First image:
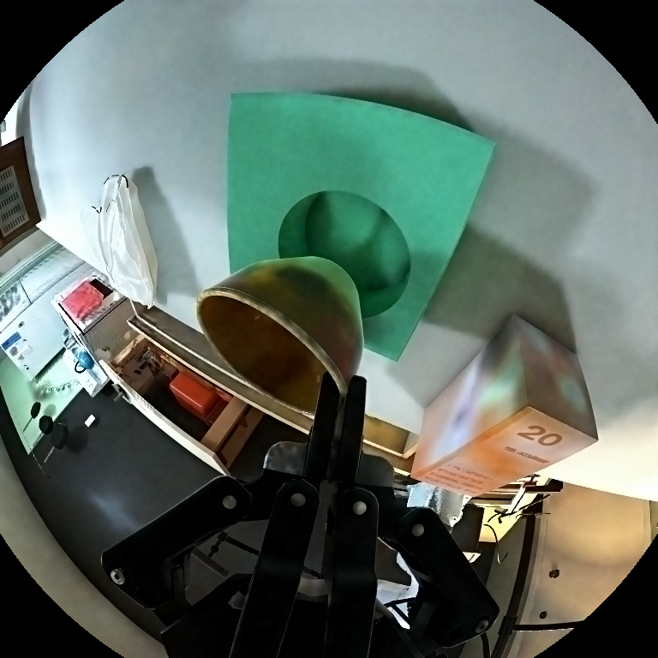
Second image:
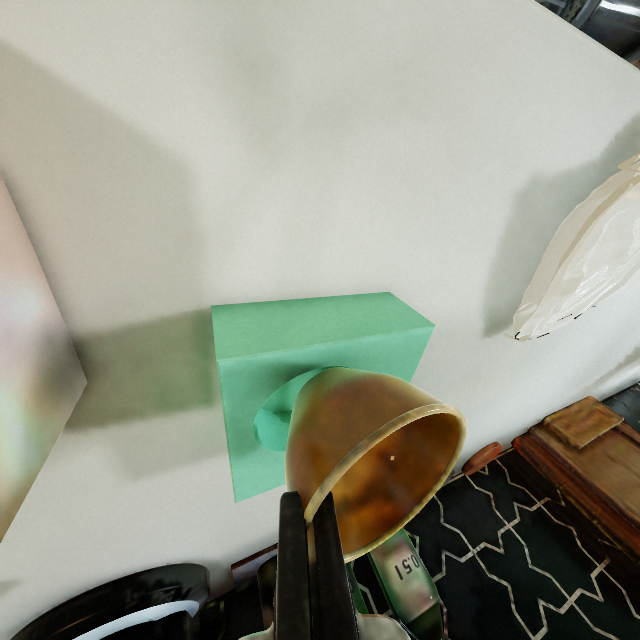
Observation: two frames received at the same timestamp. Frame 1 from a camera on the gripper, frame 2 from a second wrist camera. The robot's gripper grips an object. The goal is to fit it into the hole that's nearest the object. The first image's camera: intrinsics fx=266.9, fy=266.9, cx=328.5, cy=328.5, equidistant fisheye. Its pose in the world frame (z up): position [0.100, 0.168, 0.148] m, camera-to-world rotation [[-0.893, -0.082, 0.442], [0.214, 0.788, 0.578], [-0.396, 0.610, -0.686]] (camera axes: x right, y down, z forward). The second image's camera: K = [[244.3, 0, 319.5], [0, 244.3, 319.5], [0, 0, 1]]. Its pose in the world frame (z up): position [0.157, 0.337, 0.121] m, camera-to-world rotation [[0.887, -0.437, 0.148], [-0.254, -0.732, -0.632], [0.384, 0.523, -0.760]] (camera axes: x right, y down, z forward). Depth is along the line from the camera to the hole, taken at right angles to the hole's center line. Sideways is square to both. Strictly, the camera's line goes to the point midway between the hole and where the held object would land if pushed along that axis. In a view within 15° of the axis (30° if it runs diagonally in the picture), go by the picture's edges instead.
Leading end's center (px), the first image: (325, 287)
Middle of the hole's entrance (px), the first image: (338, 260)
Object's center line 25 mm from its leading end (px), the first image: (297, 320)
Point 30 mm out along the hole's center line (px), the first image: (309, 293)
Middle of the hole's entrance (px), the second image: (314, 412)
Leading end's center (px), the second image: (325, 396)
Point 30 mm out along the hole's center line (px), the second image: (338, 465)
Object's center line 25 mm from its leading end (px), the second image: (352, 433)
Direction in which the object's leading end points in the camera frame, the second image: [-0.46, -0.40, 0.80]
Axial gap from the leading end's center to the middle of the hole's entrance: 3.2 mm
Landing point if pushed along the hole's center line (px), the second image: (322, 392)
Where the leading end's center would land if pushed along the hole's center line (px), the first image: (327, 284)
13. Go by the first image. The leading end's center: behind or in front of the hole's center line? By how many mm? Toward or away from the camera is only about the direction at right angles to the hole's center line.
Behind, 15.3 mm
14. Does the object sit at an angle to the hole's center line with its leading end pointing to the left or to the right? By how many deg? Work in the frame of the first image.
Right, 0.5°
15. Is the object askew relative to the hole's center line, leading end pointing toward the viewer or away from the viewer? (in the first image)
Toward
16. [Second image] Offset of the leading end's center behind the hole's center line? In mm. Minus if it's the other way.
-13.0
